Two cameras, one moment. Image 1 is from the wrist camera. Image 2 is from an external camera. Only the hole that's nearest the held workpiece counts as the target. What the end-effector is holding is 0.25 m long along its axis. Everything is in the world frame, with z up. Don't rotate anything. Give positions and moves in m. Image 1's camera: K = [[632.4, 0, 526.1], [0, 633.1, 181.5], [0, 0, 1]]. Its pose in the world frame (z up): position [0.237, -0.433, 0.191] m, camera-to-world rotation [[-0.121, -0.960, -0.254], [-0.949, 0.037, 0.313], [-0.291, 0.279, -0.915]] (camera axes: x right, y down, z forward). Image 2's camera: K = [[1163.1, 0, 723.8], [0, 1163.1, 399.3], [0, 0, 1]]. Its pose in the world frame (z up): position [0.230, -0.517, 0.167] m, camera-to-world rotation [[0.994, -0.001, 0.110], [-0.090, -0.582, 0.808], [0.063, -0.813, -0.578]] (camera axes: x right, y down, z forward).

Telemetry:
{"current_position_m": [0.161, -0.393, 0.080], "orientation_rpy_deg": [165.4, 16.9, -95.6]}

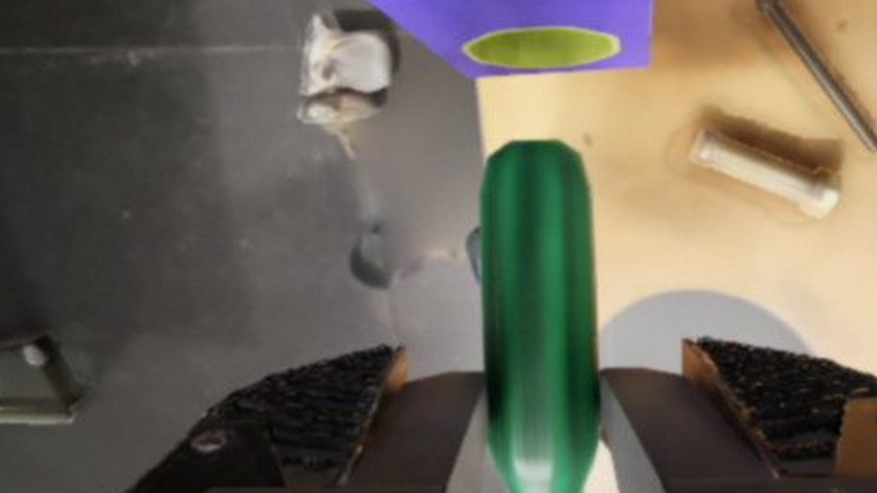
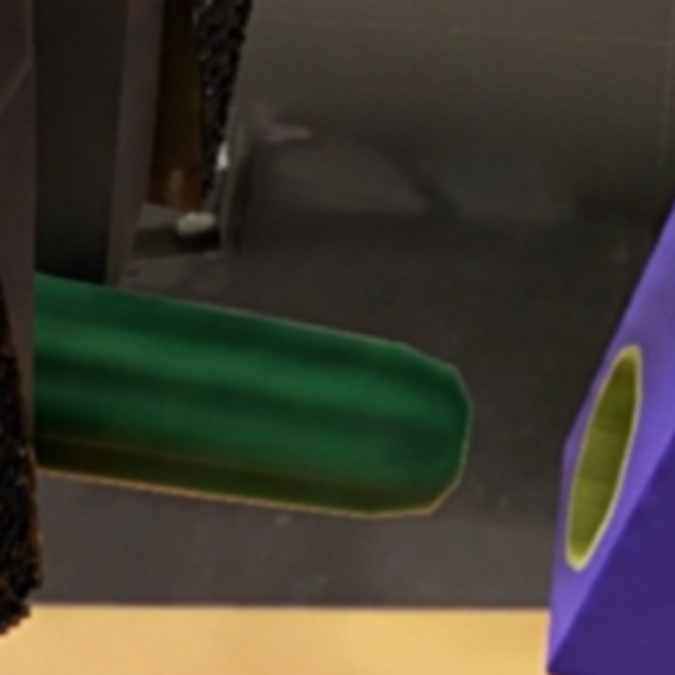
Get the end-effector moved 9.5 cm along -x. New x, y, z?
[0.066, -0.393, 0.080]
